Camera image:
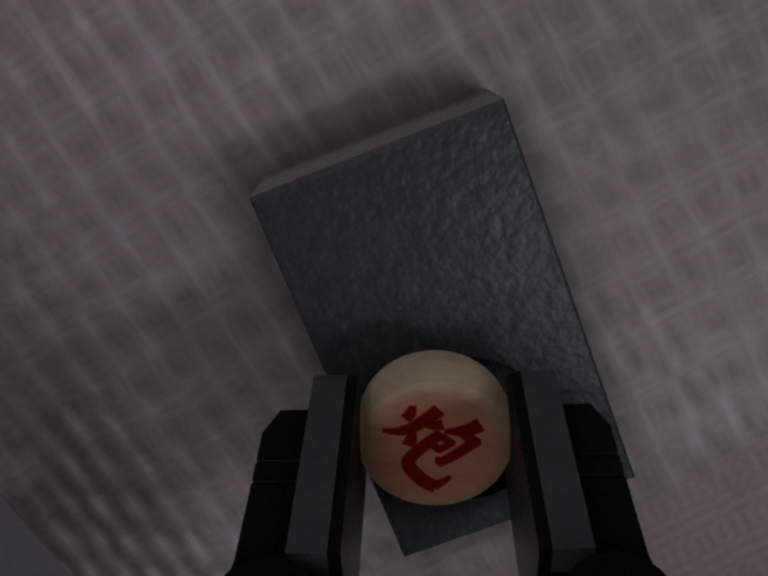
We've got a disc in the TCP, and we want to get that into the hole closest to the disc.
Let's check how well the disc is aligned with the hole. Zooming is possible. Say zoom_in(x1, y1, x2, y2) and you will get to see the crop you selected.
zoom_in(230, 136, 670, 576)
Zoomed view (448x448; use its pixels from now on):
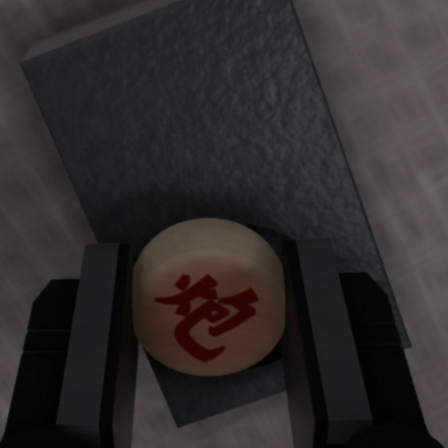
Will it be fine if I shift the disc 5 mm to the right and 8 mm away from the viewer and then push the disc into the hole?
No. Tilt the disc's back end 4.0° to the right and 12.0° toward the viewer, pivoting on its leading end. Then make that move, and slide it straight in.
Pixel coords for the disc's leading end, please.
[207, 277]
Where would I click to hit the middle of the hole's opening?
[243, 298]
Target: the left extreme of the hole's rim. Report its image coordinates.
[166, 312]
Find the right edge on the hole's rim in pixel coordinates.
[320, 284]
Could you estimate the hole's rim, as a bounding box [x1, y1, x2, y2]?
[165, 225, 320, 368]
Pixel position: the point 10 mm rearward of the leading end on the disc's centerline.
[209, 316]
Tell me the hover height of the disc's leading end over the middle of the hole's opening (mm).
7 mm
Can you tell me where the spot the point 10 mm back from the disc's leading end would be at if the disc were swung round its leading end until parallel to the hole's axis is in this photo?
[211, 303]
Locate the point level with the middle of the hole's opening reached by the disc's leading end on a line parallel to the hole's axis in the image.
[204, 260]
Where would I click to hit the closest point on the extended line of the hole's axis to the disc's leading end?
[247, 316]
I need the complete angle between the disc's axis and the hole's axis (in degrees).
12.6°
